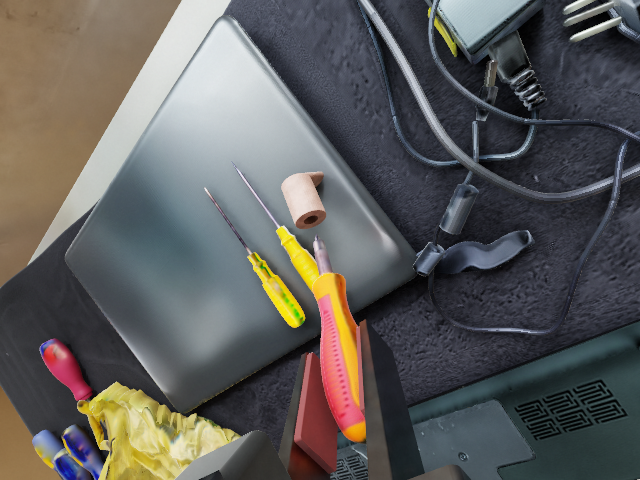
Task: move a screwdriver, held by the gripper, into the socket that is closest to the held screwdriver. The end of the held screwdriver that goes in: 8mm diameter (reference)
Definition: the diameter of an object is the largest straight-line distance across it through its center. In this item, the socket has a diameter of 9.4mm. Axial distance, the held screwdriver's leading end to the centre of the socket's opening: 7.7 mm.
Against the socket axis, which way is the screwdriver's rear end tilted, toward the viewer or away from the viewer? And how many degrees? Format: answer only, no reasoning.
17° toward
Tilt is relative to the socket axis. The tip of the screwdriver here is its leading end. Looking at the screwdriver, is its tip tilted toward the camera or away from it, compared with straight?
away
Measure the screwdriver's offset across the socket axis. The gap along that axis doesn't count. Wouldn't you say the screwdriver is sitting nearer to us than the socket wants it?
No
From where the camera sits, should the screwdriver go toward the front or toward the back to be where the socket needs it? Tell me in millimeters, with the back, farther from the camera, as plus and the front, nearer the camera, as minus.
-5.8 mm
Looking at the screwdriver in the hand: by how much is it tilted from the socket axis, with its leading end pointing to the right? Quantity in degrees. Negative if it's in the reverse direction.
6
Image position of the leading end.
(316, 234)
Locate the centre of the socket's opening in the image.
(311, 219)
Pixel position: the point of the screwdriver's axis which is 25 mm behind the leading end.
(324, 264)
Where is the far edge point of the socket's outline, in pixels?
(312, 223)
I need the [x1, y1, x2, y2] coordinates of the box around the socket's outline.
[303, 215, 318, 224]
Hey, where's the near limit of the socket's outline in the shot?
(309, 216)
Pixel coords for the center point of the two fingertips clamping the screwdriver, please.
(346, 354)
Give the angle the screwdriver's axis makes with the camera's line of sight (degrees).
47
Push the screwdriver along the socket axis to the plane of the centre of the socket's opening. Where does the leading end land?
(312, 224)
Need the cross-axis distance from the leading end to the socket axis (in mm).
5.8
